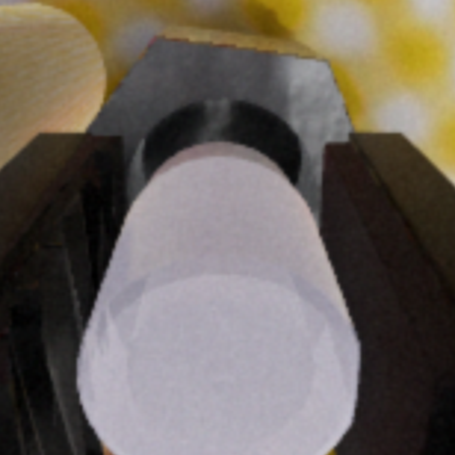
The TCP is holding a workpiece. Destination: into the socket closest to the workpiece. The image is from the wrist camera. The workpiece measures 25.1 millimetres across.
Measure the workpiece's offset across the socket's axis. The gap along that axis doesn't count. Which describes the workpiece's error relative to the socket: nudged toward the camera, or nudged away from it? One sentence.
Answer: It's nudged away from the camera.

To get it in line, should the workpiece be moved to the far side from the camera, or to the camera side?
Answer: To the camera side, 3.3 mm.
